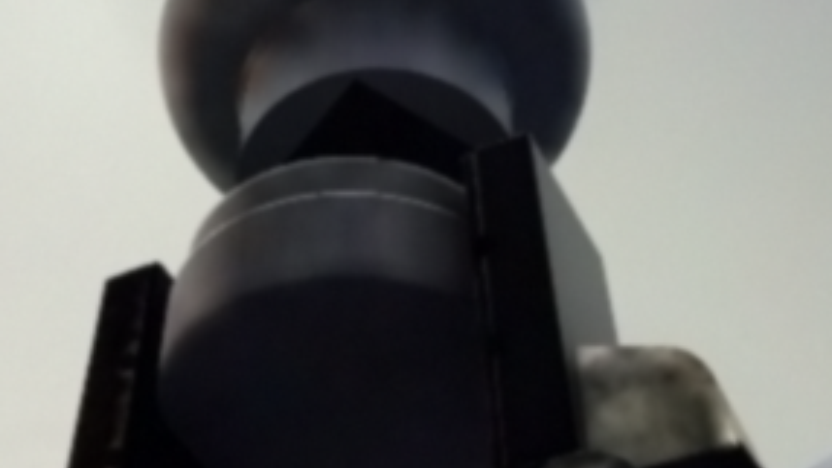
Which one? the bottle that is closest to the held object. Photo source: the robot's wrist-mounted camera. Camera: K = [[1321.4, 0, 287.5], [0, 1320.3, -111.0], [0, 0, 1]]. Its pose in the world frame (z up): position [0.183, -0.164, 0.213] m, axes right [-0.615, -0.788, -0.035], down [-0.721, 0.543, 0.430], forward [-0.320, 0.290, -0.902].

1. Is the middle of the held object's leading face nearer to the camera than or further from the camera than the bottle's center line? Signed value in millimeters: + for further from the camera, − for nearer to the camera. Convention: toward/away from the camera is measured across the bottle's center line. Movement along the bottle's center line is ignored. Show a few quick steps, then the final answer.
Leading end at [350, 276], bottle at [377, 188]
Gap along the axis ≈ 5.5 mm
Pushed straight on, it lands at [350, 243]
Its miss has a component of 55.1 px further from the camera
Scale that way ≈ 7.03 px/mm
Offset = 55.1 / 7.03 = 7.8 mm
Answer: 7.8
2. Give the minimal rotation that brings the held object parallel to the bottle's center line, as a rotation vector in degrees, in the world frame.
[4, 5, 0]
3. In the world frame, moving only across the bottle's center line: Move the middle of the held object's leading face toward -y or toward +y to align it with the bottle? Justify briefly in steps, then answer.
Move to the right ≈ 3.3 mm, along [-0.58, -0.82, 0.00]
Move further from the camera ≈ -7.8 mm, along [-0.82, 0.58, 0.00]
y: 3.3 × -0.82 + -7.8 × 0.58 = -7.2 mm
Answer: -y
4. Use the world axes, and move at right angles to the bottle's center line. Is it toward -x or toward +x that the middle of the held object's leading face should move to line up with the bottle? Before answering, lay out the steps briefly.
Move to the right ≈ 3.3 mm, along [-0.58, -0.82, 0.00]
Move further from the camera ≈ -7.8 mm, along [-0.82, 0.58, 0.00]
x: 3.3 × -0.58 + -7.8 × -0.82 = 4.5 mm
Answer: +x
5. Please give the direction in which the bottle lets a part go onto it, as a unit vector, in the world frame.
[0.00, 0.00, -1.00]
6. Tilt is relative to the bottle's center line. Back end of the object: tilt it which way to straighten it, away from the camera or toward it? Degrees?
Toward the camera, 7°
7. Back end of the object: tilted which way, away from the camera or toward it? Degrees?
Away from the camera, 7°
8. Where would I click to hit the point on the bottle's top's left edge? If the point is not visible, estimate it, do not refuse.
[234, 190]
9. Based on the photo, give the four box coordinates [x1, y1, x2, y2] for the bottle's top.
[235, 67, 521, 298]
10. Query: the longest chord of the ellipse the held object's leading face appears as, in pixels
328
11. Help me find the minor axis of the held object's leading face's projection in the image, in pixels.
224
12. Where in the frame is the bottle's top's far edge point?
[380, 298]
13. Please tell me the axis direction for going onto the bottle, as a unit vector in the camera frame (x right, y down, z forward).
[0.04, -0.43, 0.90]
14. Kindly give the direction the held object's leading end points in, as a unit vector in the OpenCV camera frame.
[0.04, -0.54, 0.84]
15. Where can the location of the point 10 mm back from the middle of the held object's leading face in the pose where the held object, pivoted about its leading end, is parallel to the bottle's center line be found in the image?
[351, 343]
